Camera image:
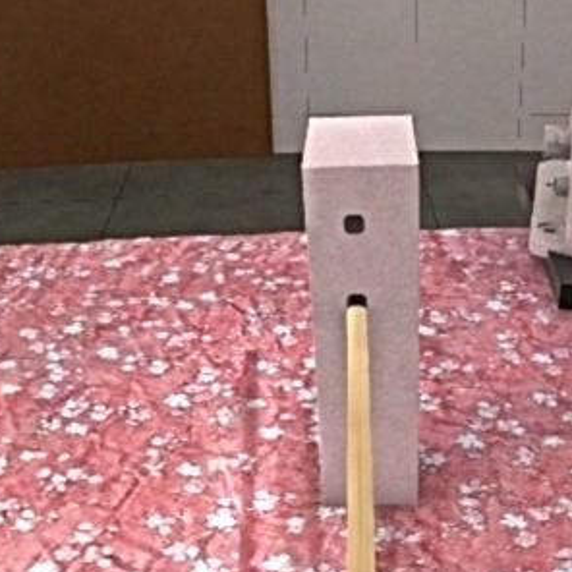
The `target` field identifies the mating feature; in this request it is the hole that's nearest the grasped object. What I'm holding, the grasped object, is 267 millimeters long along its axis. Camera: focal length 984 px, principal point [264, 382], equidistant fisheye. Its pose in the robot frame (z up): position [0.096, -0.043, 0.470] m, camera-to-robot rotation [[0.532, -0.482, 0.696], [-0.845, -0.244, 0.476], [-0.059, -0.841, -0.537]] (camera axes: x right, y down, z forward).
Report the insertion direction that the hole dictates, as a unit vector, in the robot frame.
[0.89, 0.46, 0.00]
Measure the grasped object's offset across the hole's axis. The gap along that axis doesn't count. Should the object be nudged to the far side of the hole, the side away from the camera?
Yes
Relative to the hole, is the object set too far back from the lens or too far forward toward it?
Too far forward toward the lens, 4.3 mm.
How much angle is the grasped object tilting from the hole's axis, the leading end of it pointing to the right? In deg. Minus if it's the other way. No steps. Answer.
-1
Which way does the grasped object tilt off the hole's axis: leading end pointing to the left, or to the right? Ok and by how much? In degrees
Left, 1 degree
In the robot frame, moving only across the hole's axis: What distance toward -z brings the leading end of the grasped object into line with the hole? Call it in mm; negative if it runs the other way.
4.3
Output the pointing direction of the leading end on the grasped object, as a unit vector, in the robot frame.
[0.88, 0.47, 0.00]
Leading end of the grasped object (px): [356, 311]
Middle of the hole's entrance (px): [357, 302]
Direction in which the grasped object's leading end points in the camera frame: [0.07, -0.54, 0.84]
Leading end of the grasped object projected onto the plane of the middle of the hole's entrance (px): [357, 292]
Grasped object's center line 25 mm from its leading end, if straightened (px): [356, 346]
